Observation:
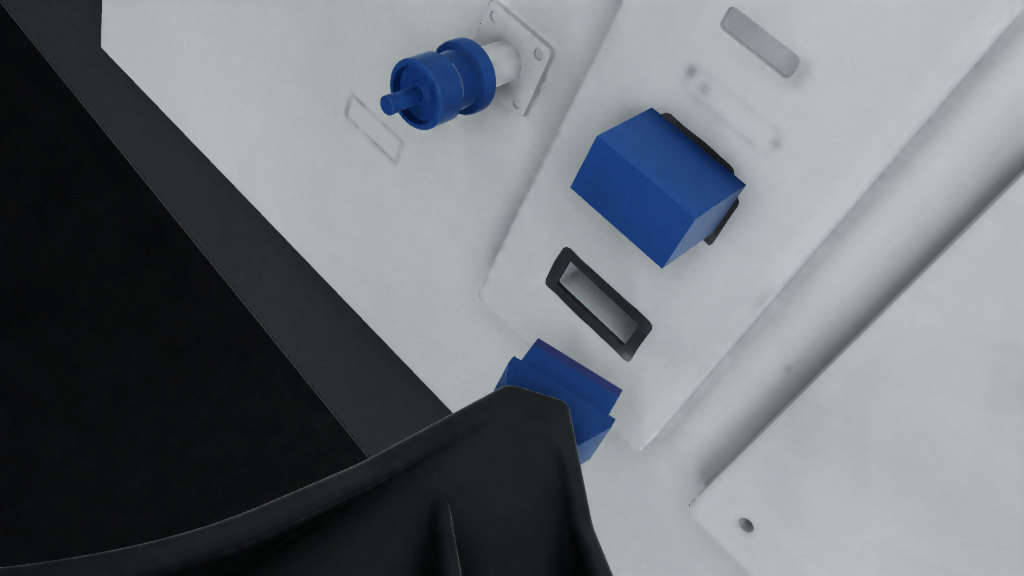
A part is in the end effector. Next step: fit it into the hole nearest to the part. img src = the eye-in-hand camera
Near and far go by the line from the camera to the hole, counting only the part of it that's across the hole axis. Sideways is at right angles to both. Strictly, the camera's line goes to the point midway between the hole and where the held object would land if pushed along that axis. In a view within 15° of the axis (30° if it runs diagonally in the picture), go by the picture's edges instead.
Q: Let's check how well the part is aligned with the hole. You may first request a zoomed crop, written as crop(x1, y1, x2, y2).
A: crop(500, 230, 740, 470)
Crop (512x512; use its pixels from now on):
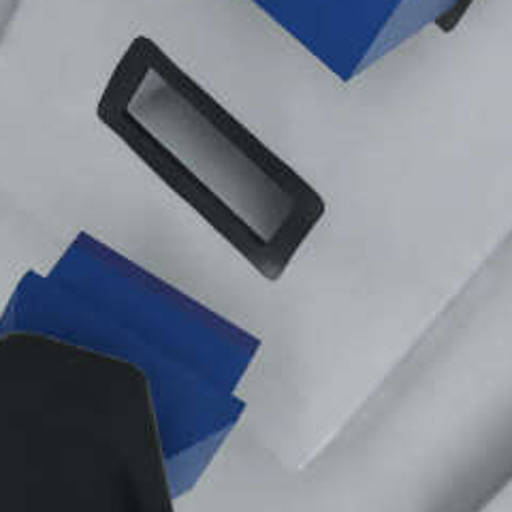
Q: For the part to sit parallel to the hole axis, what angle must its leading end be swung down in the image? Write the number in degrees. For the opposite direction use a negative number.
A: 12
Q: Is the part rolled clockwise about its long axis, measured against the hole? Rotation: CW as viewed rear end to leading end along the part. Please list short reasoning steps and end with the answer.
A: Across its leading end, its midline runs from [67, 254] to [246, 365]
Matched to the hole, that would run from [70, 249] to [243, 370]
So it's rolled about 4° counterclockwise
Answer: no
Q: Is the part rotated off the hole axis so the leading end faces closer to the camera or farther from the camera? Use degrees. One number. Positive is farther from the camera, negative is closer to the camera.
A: 11
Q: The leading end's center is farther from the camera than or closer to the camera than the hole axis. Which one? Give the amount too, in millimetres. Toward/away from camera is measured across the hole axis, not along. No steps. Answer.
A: closer, 0.2 mm
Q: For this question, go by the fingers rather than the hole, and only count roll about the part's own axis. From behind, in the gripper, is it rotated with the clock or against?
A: against
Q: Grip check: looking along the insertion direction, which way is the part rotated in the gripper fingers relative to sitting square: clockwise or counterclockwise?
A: Counterclockwise
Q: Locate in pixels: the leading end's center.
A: [156, 309]
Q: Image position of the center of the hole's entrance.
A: [205, 156]
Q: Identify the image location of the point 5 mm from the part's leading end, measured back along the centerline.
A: [136, 340]
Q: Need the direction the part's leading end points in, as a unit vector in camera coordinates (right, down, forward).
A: [0.41, -0.46, 0.79]
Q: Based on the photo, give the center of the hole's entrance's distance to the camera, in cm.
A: 19.0 cm
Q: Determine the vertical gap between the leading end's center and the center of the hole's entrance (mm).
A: 16.6 mm
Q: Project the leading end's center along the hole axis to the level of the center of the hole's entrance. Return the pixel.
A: [261, 229]
